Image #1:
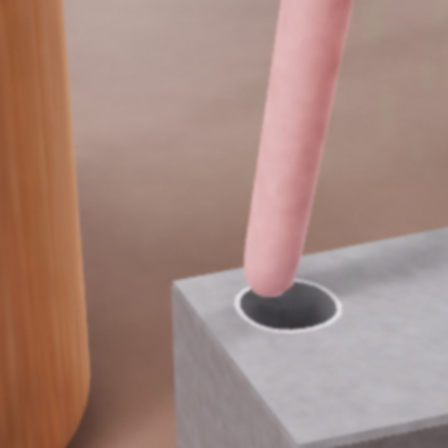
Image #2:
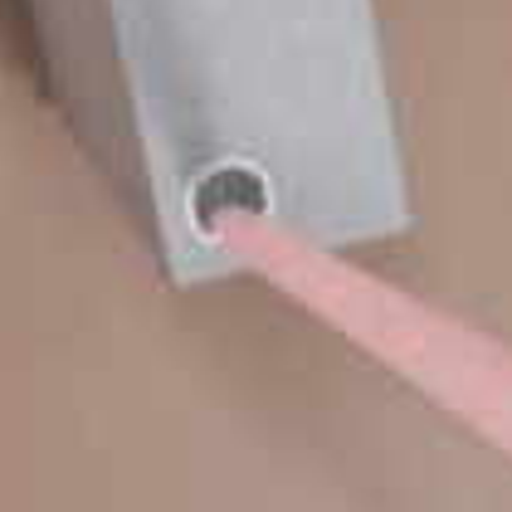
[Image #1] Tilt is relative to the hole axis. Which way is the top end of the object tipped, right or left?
It's tipped right.
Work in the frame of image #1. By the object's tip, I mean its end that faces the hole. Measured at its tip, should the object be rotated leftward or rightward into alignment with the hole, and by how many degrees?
Rightward, 7.8°
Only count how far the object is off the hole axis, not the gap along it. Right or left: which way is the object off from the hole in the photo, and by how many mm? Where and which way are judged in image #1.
Left, 2 mm
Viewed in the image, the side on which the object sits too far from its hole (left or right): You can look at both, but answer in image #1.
Left
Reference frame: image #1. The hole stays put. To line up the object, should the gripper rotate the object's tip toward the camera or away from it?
Rotate the tip 2.1° toward the camera.
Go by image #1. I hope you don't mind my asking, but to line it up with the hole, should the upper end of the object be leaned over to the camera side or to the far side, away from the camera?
Far side
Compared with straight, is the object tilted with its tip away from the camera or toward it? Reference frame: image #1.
It's tilted with its tip away from the camera.
